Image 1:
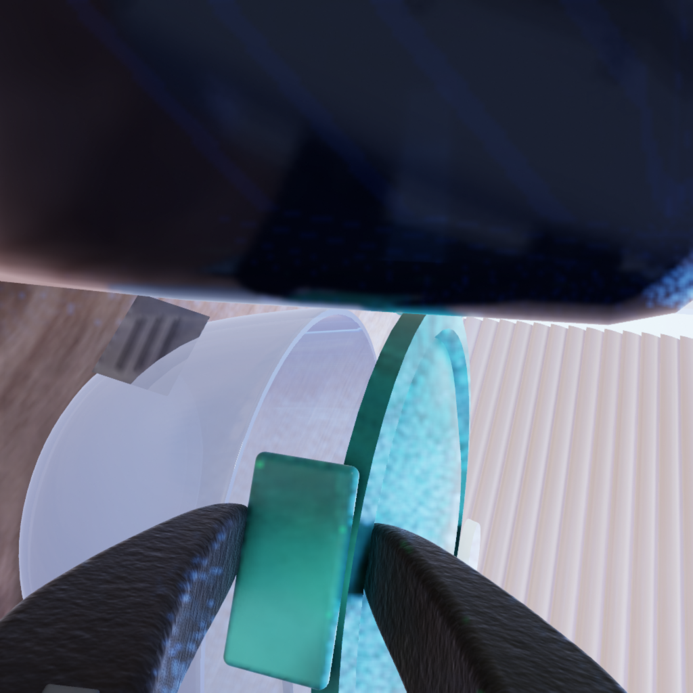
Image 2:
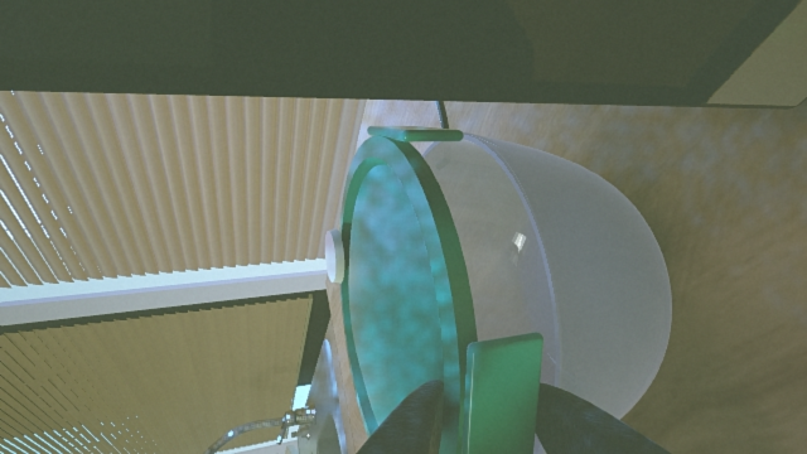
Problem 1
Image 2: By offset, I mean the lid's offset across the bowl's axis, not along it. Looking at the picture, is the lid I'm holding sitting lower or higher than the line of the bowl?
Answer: lower

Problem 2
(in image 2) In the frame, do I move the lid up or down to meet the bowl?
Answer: up

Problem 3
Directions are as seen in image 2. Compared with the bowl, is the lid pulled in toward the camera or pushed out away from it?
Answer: Pushed out

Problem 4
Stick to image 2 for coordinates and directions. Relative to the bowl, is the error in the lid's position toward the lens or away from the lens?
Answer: Away from the lens

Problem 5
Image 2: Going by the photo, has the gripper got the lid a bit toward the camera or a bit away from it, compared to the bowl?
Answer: A bit away from the camera, 7.1 mm.
